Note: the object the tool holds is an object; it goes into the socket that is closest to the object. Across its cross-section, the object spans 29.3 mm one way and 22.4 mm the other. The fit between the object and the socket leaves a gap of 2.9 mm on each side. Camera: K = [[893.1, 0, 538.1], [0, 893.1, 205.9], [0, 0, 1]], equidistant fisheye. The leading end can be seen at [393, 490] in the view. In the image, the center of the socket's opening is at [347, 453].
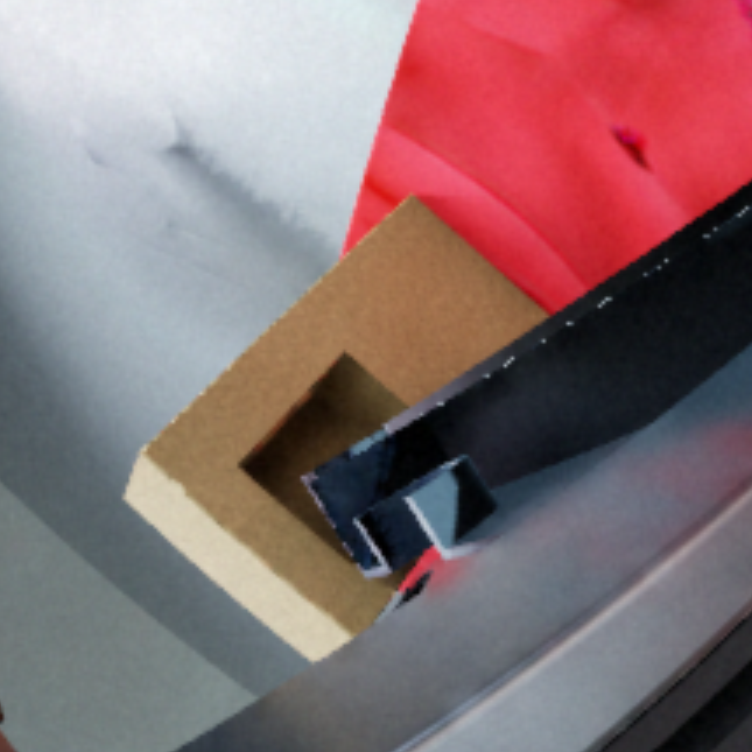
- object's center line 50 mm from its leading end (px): [524, 429]
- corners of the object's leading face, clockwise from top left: [301, 477], [419, 407], [479, 501], [366, 579]
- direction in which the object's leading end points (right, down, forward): [-0.51, 0.44, 0.74]
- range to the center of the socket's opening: 17.7 cm
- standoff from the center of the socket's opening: 3.0 mm
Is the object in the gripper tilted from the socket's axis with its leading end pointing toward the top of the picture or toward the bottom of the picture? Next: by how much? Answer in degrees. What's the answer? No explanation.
up, 7°
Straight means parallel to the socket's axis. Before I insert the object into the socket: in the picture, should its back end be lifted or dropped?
Lifted
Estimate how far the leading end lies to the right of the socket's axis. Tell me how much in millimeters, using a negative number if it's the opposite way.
9.0
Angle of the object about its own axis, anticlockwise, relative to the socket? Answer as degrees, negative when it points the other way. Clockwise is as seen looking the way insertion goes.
-17
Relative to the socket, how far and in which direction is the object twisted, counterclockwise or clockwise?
It's twisted 17° clockwise.
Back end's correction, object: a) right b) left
b
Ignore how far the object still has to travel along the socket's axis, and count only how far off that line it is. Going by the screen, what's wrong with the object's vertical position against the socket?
It's low
